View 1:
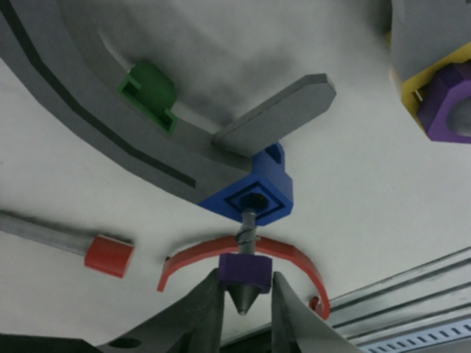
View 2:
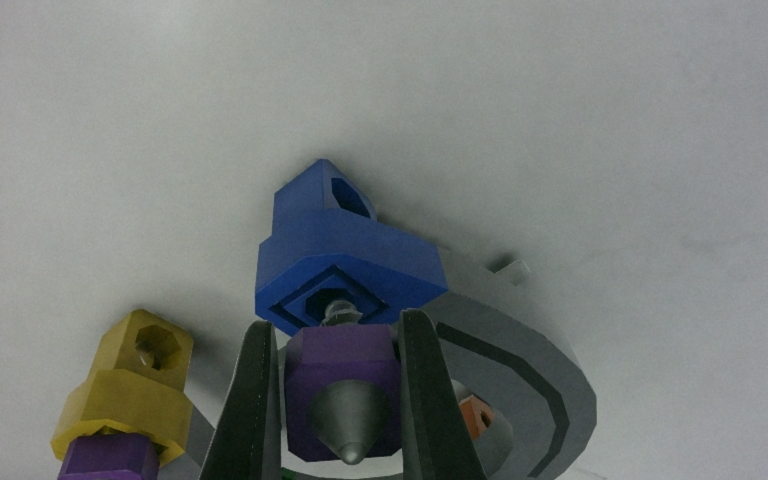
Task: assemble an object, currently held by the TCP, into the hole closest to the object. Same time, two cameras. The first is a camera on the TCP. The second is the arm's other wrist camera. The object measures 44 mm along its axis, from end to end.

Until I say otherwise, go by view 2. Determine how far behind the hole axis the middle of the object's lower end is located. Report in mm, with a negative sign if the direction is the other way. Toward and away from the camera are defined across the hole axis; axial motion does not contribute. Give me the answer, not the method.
-2.4

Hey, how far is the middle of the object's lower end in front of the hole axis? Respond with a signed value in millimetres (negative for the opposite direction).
2.4

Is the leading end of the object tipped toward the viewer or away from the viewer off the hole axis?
away

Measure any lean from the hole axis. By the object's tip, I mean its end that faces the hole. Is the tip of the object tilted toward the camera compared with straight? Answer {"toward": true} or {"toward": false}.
{"toward": false}

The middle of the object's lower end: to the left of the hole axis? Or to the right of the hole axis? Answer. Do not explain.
right

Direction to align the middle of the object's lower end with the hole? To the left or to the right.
left
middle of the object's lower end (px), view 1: [249, 209]
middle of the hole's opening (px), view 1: [254, 203]
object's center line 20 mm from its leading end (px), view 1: [246, 253]
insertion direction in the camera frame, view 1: [0.10, -0.69, 0.72]
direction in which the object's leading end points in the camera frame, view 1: [0.08, -0.87, 0.48]
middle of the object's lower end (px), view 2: [340, 307]
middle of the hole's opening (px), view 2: [331, 308]
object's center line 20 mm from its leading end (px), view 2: [344, 361]
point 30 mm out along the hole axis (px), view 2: [337, 428]
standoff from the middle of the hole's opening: 1.9 mm
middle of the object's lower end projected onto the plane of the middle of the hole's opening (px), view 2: [339, 301]
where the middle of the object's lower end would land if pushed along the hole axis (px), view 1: [249, 206]

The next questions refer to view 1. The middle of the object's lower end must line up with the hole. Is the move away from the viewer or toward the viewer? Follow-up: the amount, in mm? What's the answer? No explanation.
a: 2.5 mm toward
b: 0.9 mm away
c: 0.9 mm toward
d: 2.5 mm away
a
